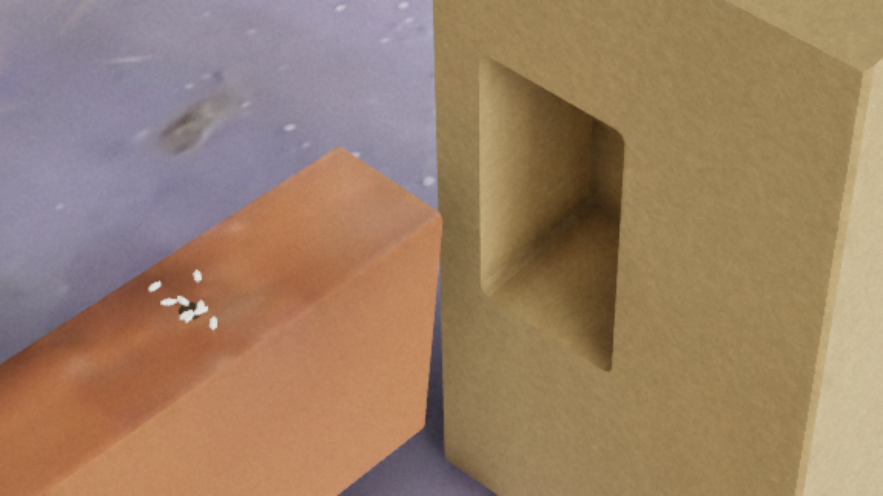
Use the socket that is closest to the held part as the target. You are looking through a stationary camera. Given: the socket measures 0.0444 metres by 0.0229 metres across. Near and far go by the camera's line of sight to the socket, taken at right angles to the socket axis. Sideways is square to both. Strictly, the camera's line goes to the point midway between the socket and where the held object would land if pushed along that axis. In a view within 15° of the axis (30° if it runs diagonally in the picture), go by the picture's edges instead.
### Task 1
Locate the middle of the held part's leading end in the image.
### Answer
(381, 292)

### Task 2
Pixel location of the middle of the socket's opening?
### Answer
(547, 219)

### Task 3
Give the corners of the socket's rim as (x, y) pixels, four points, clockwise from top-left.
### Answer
(478, 50), (625, 134), (611, 375), (480, 291)

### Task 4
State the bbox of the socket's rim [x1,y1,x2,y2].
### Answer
[478, 50, 625, 375]

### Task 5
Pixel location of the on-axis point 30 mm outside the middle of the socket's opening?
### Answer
(388, 355)

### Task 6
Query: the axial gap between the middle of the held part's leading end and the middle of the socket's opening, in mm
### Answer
15.6

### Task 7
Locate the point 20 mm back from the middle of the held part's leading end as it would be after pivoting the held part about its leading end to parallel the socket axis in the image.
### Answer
(273, 381)

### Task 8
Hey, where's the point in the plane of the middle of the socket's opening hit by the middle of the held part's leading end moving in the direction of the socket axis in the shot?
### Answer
(459, 226)

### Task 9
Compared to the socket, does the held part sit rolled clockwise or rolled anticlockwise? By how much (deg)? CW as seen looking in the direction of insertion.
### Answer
1 degree clockwise

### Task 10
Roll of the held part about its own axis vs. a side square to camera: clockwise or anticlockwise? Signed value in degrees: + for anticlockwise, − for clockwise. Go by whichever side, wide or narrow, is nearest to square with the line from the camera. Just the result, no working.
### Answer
33

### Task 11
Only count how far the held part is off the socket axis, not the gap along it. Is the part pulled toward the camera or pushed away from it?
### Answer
pushed

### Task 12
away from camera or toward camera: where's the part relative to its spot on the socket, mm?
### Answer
away from camera, 17.8 mm

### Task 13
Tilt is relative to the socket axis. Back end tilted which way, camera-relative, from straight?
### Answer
Toward the camera.

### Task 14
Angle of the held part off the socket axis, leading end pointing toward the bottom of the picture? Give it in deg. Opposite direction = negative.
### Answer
4

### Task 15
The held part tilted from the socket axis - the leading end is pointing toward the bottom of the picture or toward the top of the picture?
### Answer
Down

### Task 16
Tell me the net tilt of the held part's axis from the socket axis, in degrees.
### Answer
6
